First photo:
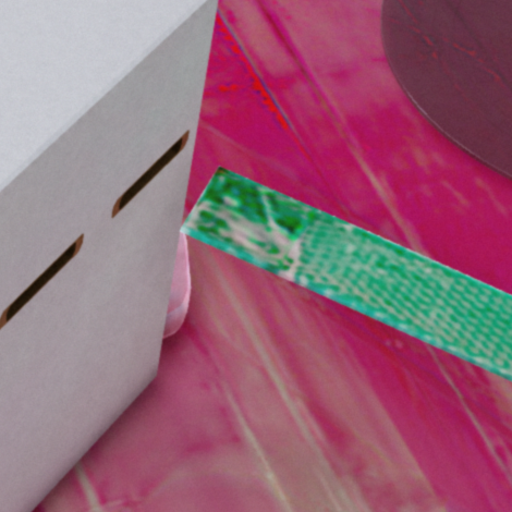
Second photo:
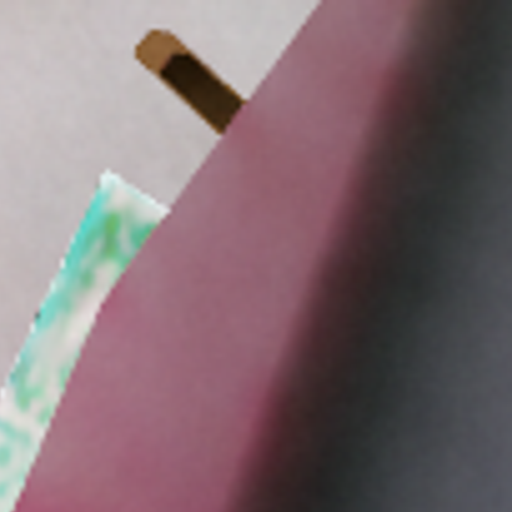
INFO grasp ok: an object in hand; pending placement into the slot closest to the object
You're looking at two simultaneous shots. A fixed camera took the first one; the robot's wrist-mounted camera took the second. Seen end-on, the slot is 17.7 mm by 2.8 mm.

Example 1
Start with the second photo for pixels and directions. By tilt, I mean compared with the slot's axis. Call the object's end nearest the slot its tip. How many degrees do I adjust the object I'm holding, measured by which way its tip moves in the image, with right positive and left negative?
9°
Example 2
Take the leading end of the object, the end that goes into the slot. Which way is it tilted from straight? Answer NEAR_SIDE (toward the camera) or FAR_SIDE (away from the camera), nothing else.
NEAR_SIDE
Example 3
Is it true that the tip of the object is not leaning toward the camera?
No
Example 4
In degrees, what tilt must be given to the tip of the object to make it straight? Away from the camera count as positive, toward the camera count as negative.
+9°
